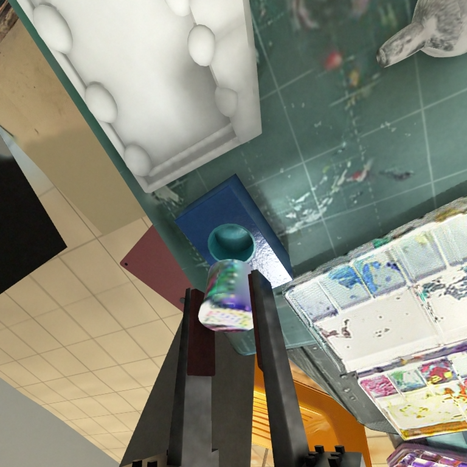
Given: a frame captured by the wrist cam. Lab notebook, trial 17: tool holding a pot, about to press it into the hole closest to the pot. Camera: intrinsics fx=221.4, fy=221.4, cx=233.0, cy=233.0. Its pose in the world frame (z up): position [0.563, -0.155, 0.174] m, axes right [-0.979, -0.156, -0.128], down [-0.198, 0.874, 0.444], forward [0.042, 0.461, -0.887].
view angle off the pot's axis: 54.3°
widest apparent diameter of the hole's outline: 44 px
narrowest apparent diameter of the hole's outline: 38 px
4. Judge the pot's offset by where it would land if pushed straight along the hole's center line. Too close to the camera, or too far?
Too far.
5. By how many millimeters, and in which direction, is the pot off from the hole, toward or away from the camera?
6.3 mm away from the camera
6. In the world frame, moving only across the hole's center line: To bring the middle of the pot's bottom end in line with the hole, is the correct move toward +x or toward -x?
+x
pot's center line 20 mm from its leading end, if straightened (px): (226, 294)
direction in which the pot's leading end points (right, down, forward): [0.03, -0.70, 0.72]
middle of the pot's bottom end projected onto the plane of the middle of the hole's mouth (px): (235, 254)
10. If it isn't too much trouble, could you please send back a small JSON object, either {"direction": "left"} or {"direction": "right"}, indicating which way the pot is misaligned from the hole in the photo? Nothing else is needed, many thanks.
{"direction": "right"}
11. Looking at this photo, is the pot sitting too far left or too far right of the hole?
It's sitting too far right.
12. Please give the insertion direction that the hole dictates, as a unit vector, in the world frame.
[0.00, 0.00, -1.00]
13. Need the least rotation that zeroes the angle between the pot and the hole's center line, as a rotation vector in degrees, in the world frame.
[16, 8, 0]
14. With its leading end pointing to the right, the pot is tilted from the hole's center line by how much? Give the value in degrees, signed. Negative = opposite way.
-8.9
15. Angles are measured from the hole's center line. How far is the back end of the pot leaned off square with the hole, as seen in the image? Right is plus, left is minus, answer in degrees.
8.9°
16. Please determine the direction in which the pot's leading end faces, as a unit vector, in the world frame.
[0.14, -0.28, -0.95]
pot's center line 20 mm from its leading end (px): (229, 302)
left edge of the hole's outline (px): (209, 240)
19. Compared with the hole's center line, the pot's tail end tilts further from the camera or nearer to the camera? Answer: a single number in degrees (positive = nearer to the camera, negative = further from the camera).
-16.1
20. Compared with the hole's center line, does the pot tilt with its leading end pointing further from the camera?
no
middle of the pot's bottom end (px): (231, 273)
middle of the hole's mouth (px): (231, 245)
